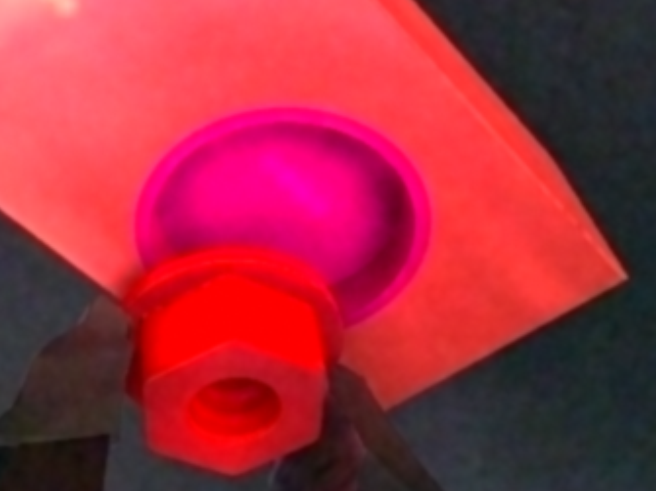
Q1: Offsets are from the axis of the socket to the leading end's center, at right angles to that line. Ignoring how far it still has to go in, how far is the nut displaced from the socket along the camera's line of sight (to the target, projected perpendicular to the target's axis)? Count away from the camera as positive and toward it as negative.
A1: +14.1 mm
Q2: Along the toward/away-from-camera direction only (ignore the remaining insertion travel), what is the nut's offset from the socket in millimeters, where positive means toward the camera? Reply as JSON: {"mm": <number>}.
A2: {"mm": -14.1}
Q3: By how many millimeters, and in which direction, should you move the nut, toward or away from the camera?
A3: 14.1 mm toward the camera
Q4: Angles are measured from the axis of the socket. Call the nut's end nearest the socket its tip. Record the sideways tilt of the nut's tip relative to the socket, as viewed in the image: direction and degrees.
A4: Left, 6°
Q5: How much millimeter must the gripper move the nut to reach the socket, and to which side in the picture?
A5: 8.6 mm to the right
